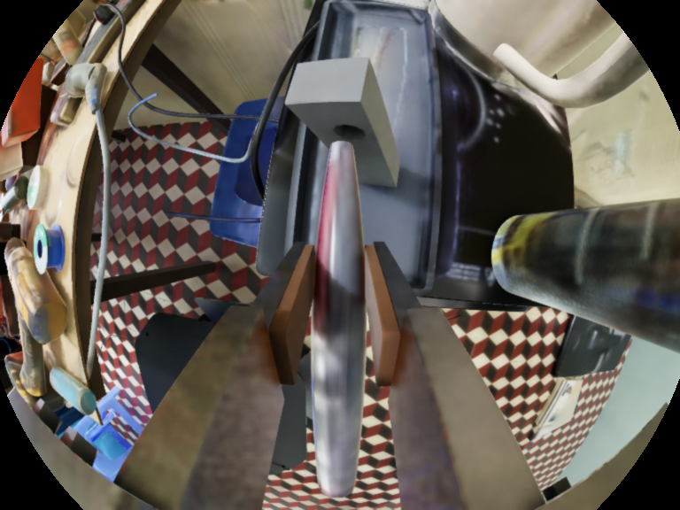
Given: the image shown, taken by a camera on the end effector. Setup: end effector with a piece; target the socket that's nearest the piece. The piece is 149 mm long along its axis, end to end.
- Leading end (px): [341, 145]
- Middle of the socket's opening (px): [349, 132]
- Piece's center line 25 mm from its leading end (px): [340, 215]
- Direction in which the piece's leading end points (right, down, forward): [0.01, -1.00, -0.02]
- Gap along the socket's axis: 6.9 mm
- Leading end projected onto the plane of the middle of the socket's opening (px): [345, 128]
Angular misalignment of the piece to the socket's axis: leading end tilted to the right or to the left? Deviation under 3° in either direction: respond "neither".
Left
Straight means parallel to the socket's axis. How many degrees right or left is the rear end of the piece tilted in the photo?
9° right.
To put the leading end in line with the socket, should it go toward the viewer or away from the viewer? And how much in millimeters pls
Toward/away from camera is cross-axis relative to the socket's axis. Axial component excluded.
2.7 mm away
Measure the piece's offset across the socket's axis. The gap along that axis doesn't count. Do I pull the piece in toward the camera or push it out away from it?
Push it out away from the camera, 2.7 mm.
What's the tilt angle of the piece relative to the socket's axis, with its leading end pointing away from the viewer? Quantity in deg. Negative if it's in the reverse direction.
3
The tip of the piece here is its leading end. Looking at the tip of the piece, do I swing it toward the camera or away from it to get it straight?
Toward
